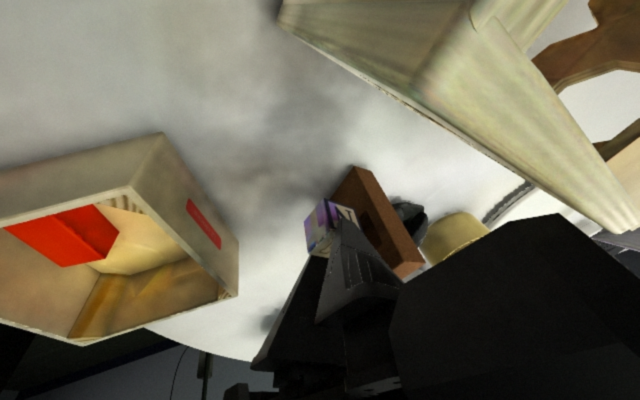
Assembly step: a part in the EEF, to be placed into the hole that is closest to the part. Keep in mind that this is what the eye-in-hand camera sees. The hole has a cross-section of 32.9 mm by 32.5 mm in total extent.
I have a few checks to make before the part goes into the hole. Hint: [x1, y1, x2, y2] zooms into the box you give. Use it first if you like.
[300, 150, 430, 280]
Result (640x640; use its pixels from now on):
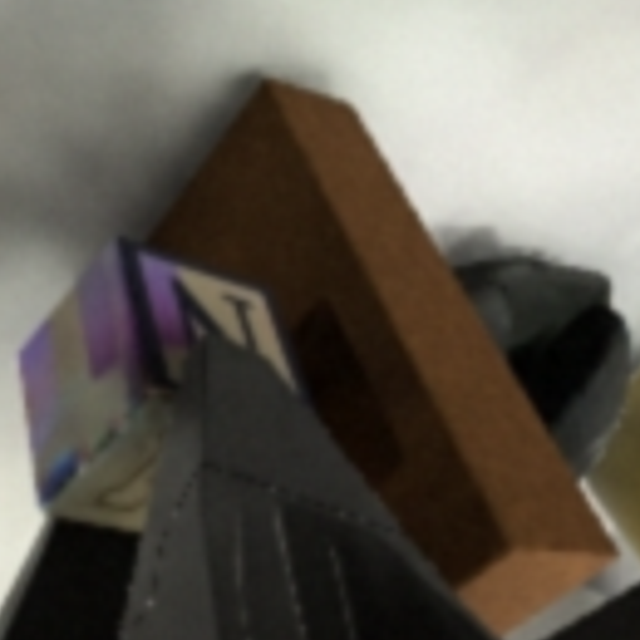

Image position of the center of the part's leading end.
(240, 415)

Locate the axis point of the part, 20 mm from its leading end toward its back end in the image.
(133, 386)

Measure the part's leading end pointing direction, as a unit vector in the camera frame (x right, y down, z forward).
[0.84, 0.28, 0.47]

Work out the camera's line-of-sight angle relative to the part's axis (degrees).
52

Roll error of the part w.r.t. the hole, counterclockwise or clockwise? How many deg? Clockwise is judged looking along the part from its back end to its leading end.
0°

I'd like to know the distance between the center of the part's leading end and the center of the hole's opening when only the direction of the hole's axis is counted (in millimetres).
16.2

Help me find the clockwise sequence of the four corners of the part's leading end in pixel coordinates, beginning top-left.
(274, 285), (331, 441), (205, 548), (167, 394)

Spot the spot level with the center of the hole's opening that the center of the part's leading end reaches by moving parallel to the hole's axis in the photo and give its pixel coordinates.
(319, 426)

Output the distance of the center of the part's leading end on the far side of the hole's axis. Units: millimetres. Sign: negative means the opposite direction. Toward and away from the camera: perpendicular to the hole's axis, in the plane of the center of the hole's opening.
-4.0

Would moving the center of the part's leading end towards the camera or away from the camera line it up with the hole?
away

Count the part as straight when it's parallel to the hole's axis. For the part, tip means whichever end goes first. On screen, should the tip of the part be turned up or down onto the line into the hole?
up

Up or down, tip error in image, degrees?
Down 6°

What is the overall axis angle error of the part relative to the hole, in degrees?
6
